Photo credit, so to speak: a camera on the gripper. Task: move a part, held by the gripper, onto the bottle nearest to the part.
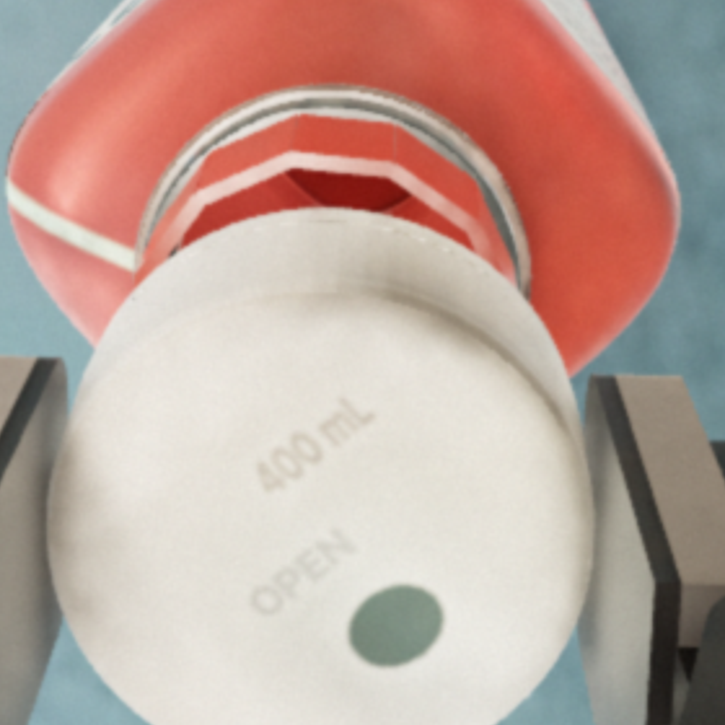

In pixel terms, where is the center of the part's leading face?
[327, 441]

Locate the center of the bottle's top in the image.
[322, 342]

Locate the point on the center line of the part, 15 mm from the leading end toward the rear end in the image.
[321, 531]

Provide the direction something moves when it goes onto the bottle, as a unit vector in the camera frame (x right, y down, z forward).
[0.02, -0.21, 0.98]

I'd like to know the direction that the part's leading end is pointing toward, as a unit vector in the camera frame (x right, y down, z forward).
[0.02, -0.27, 0.96]

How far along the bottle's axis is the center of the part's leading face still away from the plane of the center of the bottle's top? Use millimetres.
14.8 mm

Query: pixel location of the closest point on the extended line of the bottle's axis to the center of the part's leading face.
[314, 404]

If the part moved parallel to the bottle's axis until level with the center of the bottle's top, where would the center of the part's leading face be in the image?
[334, 376]

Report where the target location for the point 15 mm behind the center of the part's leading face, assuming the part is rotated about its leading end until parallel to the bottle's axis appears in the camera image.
[319, 520]

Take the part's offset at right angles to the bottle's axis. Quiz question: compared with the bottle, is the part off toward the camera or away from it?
Away from it

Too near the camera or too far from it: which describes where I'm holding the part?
Too far from it.

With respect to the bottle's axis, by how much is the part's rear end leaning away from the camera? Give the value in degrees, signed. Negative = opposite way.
3

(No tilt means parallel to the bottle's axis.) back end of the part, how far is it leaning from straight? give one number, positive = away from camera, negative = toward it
+3°

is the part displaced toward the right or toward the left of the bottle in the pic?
toward the right

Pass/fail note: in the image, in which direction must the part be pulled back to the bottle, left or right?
Left

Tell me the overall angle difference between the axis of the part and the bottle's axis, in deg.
4°
